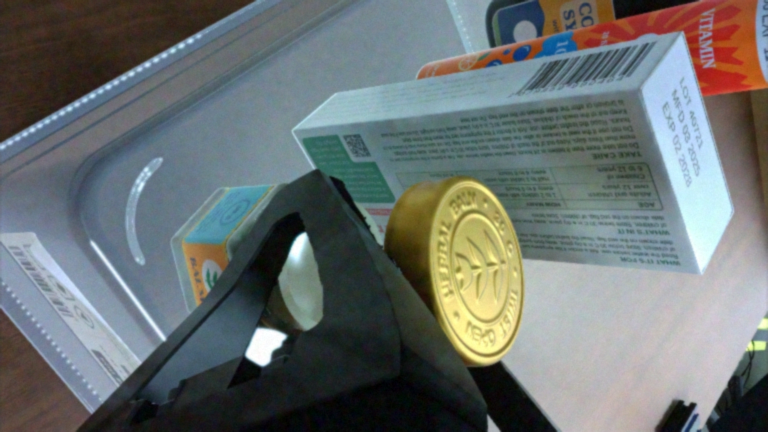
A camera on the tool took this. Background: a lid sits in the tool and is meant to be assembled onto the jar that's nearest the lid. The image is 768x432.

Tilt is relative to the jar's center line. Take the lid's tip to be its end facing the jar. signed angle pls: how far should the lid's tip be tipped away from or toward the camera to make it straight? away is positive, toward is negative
+6°

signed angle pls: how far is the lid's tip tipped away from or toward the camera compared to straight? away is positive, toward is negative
-6°

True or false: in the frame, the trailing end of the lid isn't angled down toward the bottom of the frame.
True

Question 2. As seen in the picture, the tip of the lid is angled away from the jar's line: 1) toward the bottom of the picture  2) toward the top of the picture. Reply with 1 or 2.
1

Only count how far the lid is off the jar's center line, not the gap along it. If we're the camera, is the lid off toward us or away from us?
toward us

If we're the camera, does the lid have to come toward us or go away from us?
away from us

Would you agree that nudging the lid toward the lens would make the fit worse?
Yes
